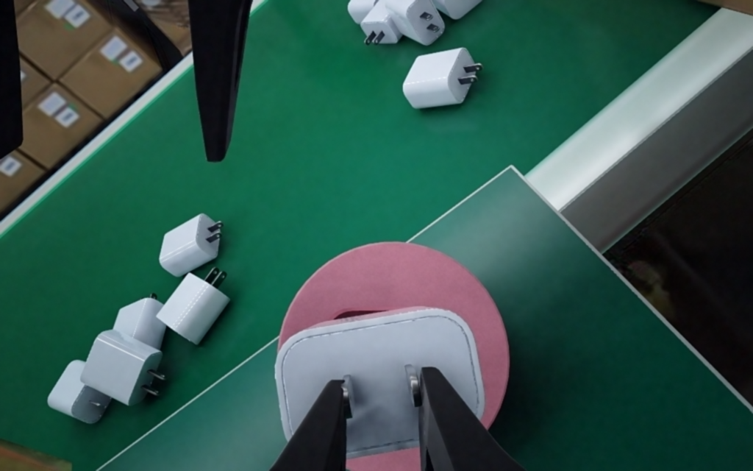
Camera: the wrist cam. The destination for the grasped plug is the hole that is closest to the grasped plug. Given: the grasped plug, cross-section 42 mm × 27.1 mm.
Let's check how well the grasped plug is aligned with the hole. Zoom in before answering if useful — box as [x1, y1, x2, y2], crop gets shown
[210, 150, 530, 470]
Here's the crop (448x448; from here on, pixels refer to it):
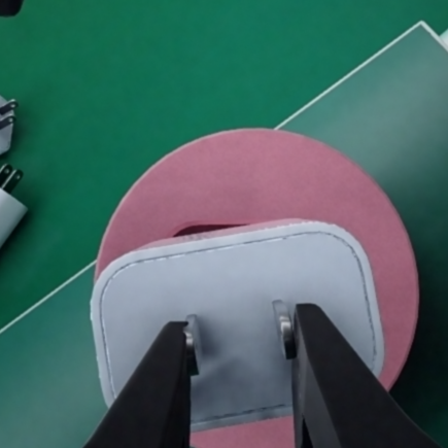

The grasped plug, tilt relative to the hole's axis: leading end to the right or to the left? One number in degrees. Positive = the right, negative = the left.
0

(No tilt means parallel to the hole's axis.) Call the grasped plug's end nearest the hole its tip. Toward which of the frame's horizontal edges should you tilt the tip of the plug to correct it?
Toward the bottom edge

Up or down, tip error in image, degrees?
Up 5°

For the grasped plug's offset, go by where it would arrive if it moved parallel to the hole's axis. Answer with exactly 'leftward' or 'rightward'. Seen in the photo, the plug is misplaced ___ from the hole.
leftward

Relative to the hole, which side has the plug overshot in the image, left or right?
Left

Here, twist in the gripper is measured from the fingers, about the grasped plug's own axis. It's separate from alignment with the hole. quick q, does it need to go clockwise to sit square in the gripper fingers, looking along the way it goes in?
yes

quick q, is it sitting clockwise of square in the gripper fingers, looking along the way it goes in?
no

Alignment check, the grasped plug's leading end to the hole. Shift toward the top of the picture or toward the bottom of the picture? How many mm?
1.3 mm up

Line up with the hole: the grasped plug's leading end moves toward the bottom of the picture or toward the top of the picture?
Up

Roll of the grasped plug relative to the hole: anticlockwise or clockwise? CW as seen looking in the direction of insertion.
Anticlockwise
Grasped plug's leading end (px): (234, 297)
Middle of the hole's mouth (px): (256, 288)
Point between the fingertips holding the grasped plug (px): (241, 346)
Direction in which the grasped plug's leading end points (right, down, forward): [-0.01, 0.11, 0.99]
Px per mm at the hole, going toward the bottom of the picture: 4.3
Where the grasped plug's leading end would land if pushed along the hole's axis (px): (233, 294)
